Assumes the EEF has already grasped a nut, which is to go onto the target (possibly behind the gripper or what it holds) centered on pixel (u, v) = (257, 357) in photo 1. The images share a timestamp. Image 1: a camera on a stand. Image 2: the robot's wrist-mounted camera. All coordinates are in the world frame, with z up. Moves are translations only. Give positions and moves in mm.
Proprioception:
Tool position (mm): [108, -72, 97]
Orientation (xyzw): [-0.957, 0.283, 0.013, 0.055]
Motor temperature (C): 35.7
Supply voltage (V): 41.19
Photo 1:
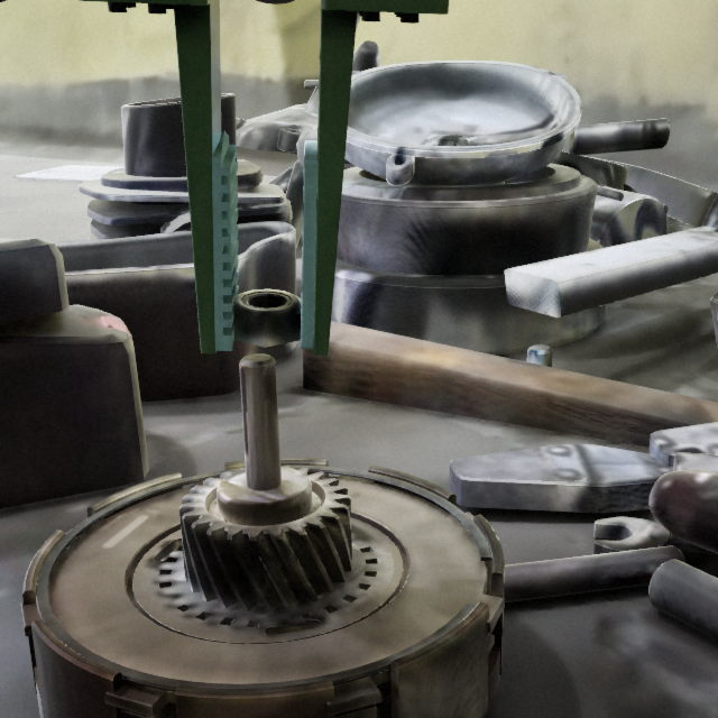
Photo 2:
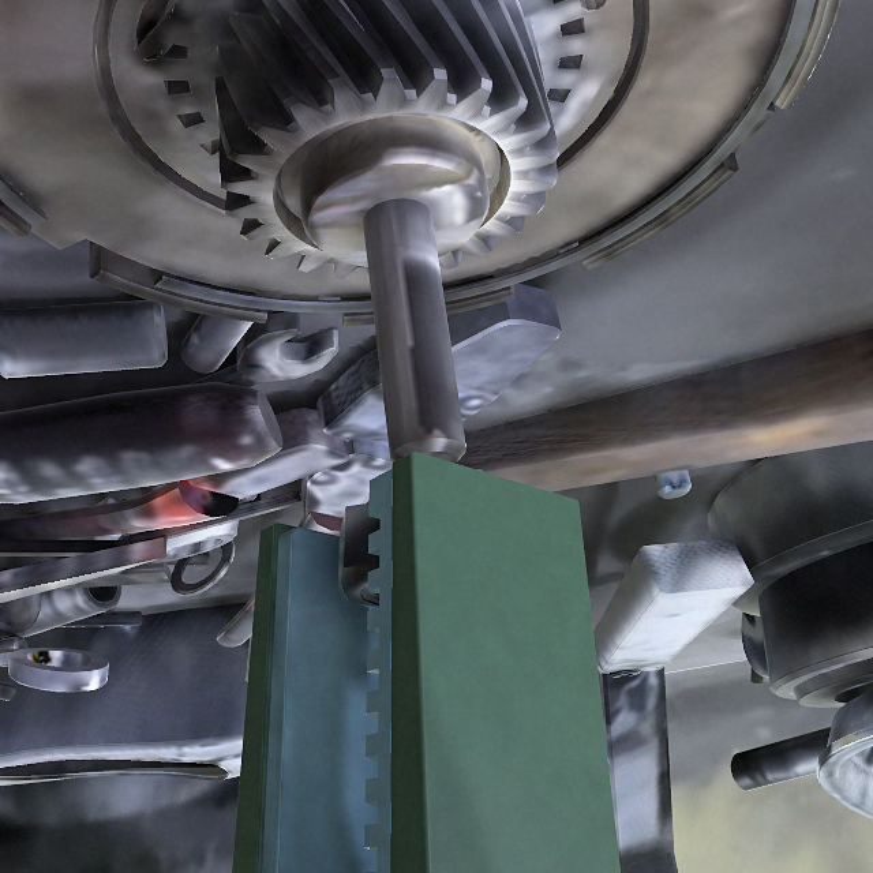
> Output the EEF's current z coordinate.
97

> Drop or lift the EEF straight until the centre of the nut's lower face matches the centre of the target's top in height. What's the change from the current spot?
[0, 0, -7]

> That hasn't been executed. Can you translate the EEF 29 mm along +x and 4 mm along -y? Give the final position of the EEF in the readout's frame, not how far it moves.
[137, -76, 97]
